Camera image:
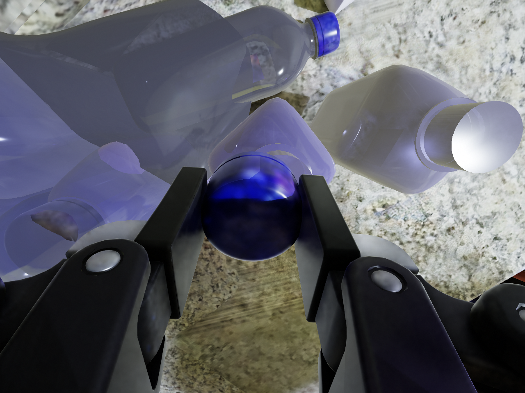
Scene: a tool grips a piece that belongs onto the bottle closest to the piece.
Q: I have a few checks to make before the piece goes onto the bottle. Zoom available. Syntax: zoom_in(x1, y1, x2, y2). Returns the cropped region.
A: zoom_in(160, 110, 370, 320)
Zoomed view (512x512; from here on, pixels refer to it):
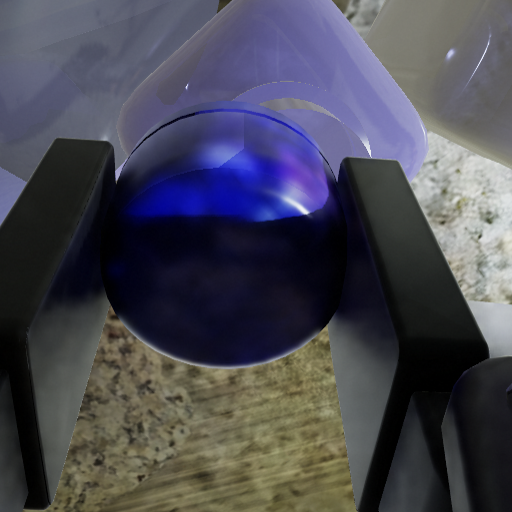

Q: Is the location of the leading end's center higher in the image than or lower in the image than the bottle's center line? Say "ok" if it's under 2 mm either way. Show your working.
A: Leading end at [228, 203], bottle at [294, 192]
Gap along the axis ≈ 8.9 mm
Pushed straight on, it lands at [229, 189]
Its miss has a component of 3.4 px toward the top of the picture
Scale that way ≈ 6.23 px/mm
Offset = 3.4 / 6.23 = 0.5 mm
Answer: ok

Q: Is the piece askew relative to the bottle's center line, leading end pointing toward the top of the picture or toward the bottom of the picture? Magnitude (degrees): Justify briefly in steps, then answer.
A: Leading end at [228, 203]
10 mm back along its center line: [226, 241]
If it were straight, that would be at [226, 224]
The difference has a component of 17.6 px toward the bottom of the picture
At about 7.51 px/mm, that's 17.6 / 7.51 = 2.3 mm
Its tail end leans asin(2.3 / 10) = 13° that way, so its leading end points toward the top of the picture
Answer: Up, 13 deg

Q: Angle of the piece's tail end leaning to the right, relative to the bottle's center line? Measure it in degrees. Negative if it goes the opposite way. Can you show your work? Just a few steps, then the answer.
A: Leading end at [228, 203]
10 mm back along its center line: [226, 241]
If it were straight, that would be at [226, 224]
The difference has a component of 0.7 px to the left
At about 7.9 px/mm, that's 0.7 / 7.9 = 0.1 mm
Its tail end leans asin(0.1 / 10) = 1° that way, so its leading end points to the right
Answer: -1
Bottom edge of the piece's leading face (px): [229, 291]
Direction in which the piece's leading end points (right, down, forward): [-0.01, -0.49, 0.87]
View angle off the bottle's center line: 15 deg
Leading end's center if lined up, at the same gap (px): [299, 207]
